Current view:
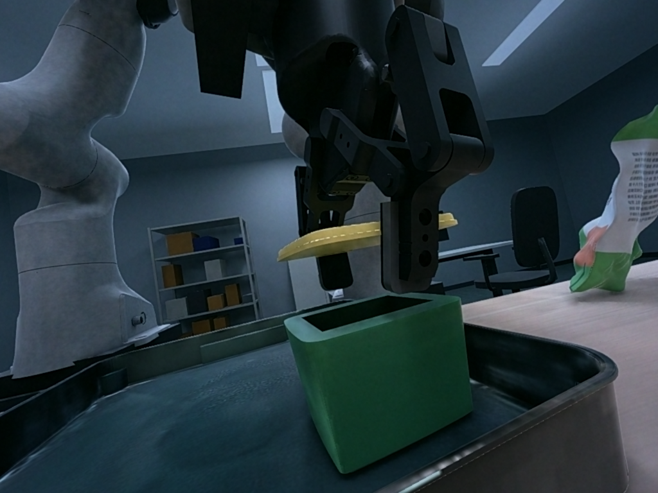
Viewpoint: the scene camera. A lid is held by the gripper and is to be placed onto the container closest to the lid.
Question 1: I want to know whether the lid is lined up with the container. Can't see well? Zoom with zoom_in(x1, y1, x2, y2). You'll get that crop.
zoom_in(220, 90, 580, 450)
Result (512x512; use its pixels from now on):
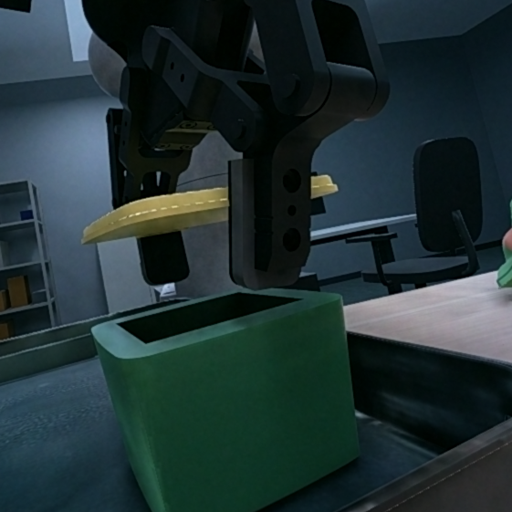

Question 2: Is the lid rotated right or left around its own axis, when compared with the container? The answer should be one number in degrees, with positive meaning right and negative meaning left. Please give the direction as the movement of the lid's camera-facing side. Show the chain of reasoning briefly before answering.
Across its lower end, its midline runs from (93, 240) to (281, 209)
Matched to the container, that would run from (90, 242) to (290, 206)
So it's rolled about 8° right
=> 8

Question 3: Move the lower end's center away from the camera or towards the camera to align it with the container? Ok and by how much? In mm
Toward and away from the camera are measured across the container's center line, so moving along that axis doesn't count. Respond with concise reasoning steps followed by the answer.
Lower end at (200, 222), container at (203, 312)
Gap along the axis ≈ 34.7 mm
Pushed straight on, it lands at (217, 308)
Its miss has a component of 2.1 px away from the camera
Scale that way ≈ 0.51 px/mm
Offset = 2.1 / 0.51 = 4.1 mm
=> towards, 4.1 mm

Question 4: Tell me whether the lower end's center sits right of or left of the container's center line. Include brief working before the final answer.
Lower end at (200, 222), container at (203, 312)
Gap along the axis ≈ 34.7 mm
Pushed straight on, it lands at (217, 308)
Its miss has a component of 14.0 px right
Scale that way ≈ 2.56 px/mm
Offset = 14.0 / 2.56 = 5.5 mm
=> right

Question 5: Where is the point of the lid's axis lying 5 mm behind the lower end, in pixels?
(197, 210)

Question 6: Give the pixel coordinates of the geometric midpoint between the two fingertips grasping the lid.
(207, 297)

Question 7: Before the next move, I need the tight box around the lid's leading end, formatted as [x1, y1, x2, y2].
[83, 193, 338, 246]

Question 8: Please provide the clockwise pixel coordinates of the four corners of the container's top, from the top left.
(86, 325), (249, 285), (362, 295), (112, 366)

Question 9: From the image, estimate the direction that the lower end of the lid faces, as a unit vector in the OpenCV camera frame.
[0.19, 0.98, -0.08]

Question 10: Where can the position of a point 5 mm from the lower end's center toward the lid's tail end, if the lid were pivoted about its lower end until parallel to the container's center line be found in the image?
(197, 210)

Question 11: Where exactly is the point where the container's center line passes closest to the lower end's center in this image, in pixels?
(186, 225)
